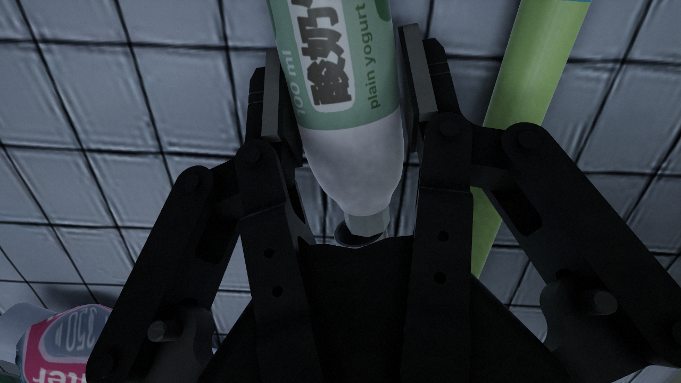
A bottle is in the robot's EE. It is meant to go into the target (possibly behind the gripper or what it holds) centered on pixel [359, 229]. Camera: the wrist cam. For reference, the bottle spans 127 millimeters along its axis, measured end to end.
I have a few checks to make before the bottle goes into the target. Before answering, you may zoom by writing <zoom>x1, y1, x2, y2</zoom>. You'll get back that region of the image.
<zoom>260, 70, 500, 310</zoom>
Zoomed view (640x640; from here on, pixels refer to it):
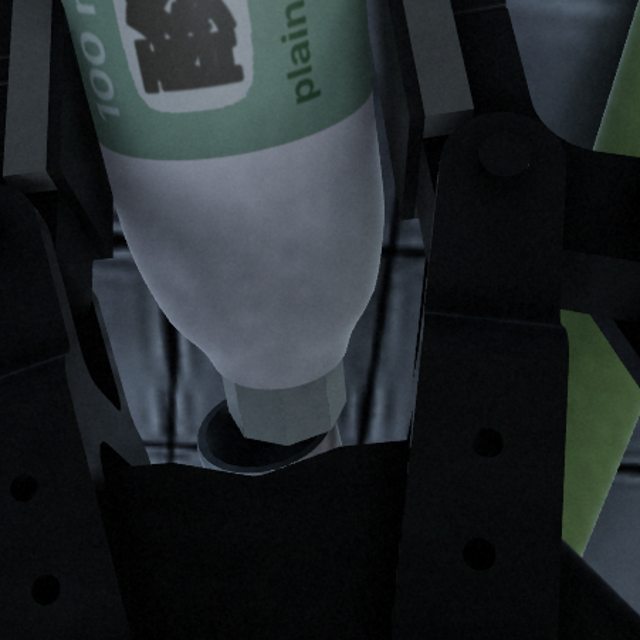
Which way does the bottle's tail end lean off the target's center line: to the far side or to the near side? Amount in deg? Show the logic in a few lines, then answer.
If it were straight, the bottle would be seen about 53° from end-on
It's seen about 51° from end-on
Its tail end leans 53 - 51 = 2° to the near side, so its leading end points to the far side
So: near side, 2°
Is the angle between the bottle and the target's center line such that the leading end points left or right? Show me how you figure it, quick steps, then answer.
Leading end at (287, 406)
50 mm back along its center line: (240, 128)
If it were straight, that would be at (208, 132)
The difference has a component of 31.1 px right
At about 7.15 px/mm, that's 31.1 / 7.15 = 4.3 mm
Its tail end leans asin(4.3 / 50) = 5° that way, so its leading end points left
So: left
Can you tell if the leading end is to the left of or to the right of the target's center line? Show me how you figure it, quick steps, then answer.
Leading end at (287, 406), target at (264, 425)
Gap along the axis ≈ 5.1 mm
Pushed straight in, it lands at (293, 429)
Its miss has a component of 27.4 px right
Scale that way ≈ 5.71 px/mm
Offset = 27.4 / 5.71 = 4.8 mm
So: right
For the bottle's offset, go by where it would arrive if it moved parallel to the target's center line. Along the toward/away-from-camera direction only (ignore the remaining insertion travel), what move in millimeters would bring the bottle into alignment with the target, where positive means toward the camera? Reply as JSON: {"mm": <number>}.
{"mm": -3.3}
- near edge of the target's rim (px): (274, 464)
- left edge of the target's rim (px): (205, 442)
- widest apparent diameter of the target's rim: 121 px
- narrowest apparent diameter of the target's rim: 75 px
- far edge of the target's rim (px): (254, 391)
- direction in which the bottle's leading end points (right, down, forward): [0.18, 0.83, 0.54]
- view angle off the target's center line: 52°
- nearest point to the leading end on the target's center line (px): (257, 403)
